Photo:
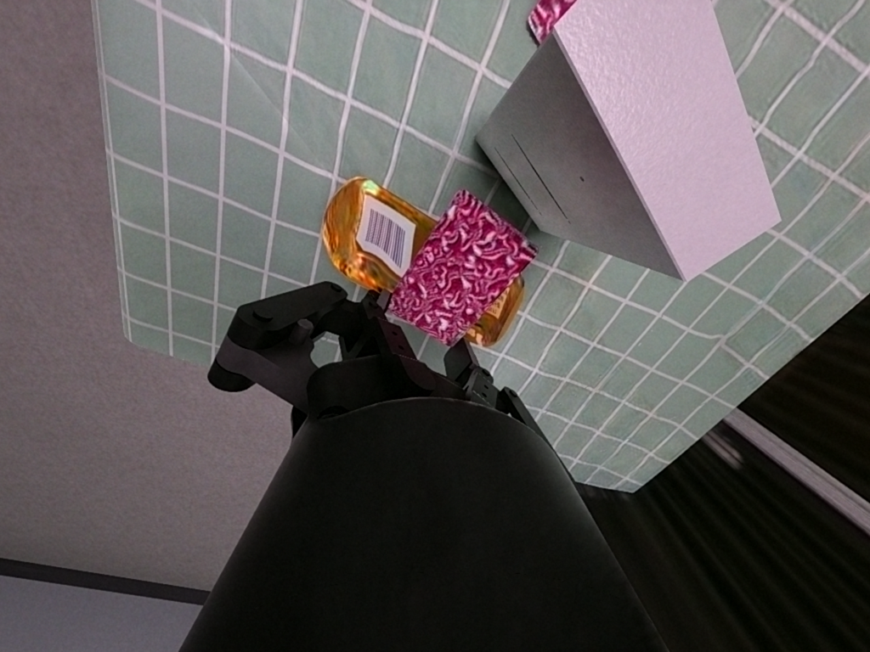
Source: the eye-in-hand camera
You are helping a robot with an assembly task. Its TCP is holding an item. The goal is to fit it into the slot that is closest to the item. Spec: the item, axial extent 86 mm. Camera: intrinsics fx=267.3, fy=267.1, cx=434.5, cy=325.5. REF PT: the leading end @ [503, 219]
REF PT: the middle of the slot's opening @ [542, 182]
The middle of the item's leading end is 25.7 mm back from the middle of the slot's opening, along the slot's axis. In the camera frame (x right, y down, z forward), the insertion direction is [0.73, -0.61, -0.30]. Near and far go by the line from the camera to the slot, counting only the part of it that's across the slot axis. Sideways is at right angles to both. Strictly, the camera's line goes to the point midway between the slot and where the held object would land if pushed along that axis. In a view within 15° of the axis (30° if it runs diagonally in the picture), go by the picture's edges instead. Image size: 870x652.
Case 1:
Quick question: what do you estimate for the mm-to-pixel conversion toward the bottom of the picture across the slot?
2.0

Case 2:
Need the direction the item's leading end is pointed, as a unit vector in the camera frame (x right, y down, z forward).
[0.55, -0.69, -0.47]

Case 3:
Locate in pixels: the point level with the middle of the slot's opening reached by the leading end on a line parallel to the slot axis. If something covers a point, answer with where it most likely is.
[544, 182]

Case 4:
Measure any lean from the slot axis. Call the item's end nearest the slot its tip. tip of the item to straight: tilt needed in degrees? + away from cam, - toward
+10°

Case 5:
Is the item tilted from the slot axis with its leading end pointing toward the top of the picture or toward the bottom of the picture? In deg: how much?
Up, 11°

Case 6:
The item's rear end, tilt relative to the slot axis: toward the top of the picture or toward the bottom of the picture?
Down
